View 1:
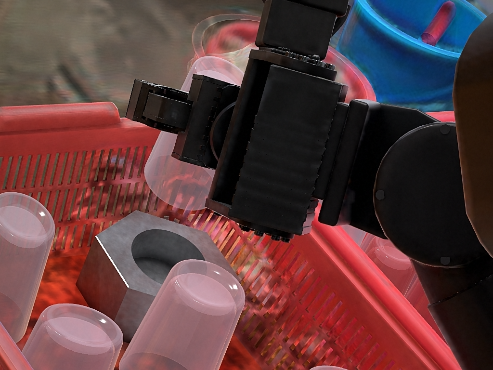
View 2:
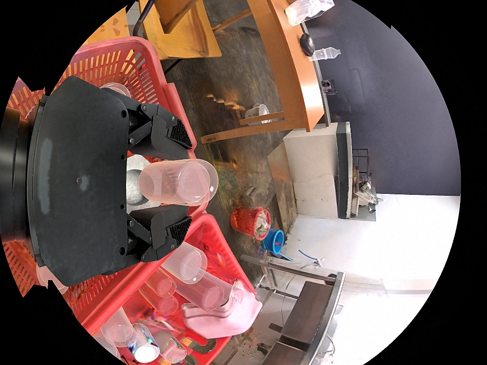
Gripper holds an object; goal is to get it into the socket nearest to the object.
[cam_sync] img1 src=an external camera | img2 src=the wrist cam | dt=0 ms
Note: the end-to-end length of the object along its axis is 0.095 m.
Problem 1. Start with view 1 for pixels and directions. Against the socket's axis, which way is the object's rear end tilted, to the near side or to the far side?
Near side
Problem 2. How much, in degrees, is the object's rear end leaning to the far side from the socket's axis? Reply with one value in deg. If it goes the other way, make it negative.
-1.9
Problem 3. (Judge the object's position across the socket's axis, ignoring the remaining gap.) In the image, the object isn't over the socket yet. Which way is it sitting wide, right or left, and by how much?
Left, 14.5 mm
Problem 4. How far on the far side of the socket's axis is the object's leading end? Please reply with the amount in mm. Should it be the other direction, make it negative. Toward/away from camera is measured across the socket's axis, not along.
16.8
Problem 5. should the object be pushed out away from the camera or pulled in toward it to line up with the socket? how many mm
pulled in toward the camera, 16.8 mm
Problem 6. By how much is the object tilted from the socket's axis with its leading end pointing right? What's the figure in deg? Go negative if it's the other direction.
0.1
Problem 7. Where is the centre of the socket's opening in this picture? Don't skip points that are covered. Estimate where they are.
(169, 258)
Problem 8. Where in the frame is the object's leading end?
(180, 182)
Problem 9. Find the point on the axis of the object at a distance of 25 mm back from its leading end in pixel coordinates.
(192, 155)
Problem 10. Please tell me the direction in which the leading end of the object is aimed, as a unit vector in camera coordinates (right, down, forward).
[-0.35, 0.77, 0.54]
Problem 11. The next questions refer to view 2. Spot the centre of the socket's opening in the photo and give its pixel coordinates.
(135, 187)
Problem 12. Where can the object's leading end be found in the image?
(160, 182)
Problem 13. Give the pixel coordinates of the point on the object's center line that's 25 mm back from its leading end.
(167, 182)
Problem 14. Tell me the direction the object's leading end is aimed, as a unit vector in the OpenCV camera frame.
[-0.79, -0.02, 0.62]
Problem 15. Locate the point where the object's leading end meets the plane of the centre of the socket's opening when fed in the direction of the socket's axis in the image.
(146, 181)
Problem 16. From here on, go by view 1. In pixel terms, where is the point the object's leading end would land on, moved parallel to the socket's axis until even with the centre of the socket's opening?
(156, 238)
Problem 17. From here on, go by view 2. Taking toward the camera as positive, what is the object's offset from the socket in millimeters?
-18.7 mm
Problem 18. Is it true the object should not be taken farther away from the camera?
Yes
